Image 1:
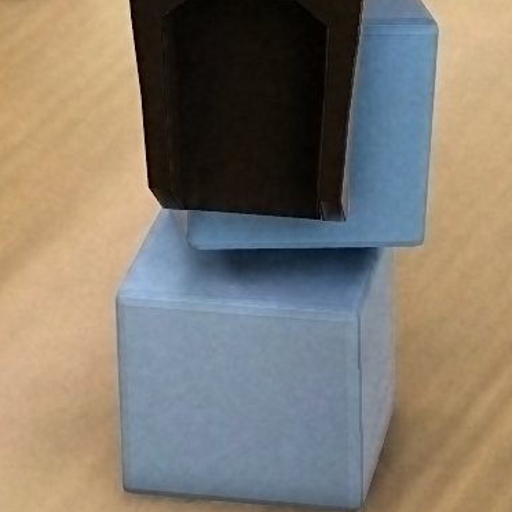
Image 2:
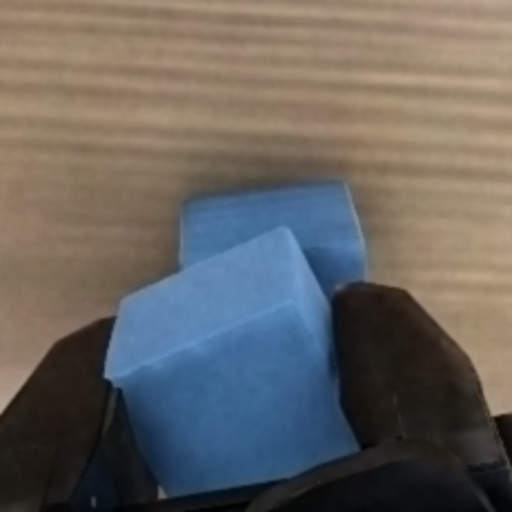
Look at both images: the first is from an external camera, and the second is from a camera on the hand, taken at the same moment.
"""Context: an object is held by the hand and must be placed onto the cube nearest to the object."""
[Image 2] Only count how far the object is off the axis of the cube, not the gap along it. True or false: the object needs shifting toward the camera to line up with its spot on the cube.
False
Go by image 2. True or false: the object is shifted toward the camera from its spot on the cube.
True
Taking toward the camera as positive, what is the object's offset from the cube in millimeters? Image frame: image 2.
2.4 mm
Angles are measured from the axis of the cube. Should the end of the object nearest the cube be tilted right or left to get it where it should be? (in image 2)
left
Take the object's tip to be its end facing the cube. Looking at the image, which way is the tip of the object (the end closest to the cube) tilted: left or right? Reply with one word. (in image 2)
right
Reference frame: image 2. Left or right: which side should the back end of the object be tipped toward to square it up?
Right
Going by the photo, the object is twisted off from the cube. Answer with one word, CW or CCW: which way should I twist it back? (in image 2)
CW
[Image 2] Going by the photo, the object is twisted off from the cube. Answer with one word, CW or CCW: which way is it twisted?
CCW
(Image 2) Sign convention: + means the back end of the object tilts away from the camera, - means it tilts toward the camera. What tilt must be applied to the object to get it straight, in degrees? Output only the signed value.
+3
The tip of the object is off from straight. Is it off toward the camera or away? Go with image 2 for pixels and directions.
away
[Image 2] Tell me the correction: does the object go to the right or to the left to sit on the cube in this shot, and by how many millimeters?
To the right, 6.0 millimeters
